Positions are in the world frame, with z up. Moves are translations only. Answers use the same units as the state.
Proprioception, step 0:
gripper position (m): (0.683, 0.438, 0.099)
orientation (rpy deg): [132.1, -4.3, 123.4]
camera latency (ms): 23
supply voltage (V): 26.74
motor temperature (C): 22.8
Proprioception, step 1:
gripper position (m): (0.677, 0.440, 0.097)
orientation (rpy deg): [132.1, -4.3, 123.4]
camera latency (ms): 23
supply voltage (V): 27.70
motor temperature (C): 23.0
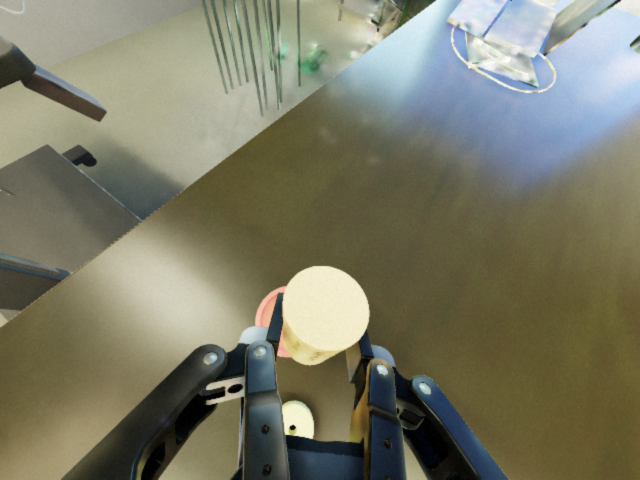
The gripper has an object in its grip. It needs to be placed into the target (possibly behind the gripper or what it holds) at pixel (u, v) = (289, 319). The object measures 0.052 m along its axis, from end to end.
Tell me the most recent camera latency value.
23 ms

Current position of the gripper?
(0.677, 0.440, 0.097)

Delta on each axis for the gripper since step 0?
(-0.006, 0.002, -0.002)

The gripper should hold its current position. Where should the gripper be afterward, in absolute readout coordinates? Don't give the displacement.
(0.677, 0.440, 0.097)
